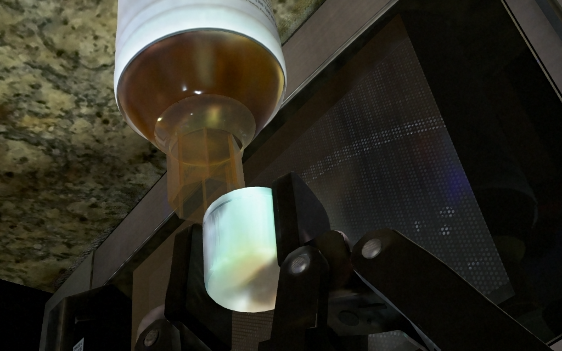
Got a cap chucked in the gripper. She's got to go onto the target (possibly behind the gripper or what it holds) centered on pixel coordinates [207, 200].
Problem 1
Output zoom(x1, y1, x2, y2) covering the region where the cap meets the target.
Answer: zoom(70, 60, 350, 340)
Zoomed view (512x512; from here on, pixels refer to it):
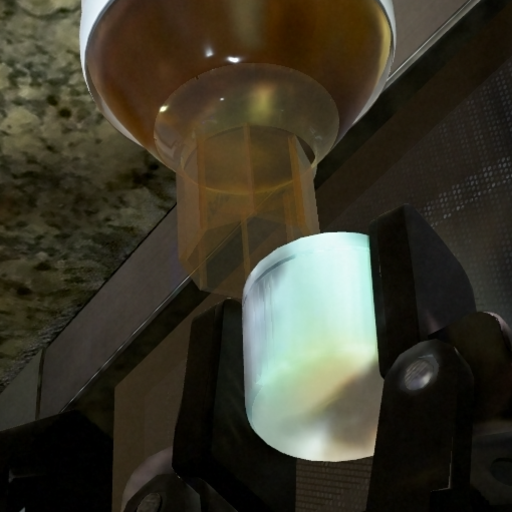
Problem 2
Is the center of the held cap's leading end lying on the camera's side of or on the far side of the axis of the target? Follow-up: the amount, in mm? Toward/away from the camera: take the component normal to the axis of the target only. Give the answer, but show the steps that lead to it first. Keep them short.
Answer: Leading end at x=332, y=294, target at x=251, y=257
Gap along the axis ≈ 11.9 mm
Pushed straight on, it lands at x=325, y=240
Its miss has a component of 9.0 px towards the camera
Scale that way ≈ 3.53 px/mm
Offset = 9.0 / 3.53 = 2.5 mm
Final answer: Camera's side, 2.5 mm
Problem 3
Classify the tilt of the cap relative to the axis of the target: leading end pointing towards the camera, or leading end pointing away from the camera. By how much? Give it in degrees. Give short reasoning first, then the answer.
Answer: If it were straight, the cap would be seen about 54° from end-on
It's seen about 49° from end-on
Its back end leans 54 - 49 = 5° towards the camera, so its leading end points away from the camera
Final answer: Away, 5°
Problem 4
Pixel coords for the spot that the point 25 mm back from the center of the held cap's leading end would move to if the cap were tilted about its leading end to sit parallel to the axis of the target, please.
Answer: x=349, y=423
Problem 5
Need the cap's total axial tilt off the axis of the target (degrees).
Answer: 5°
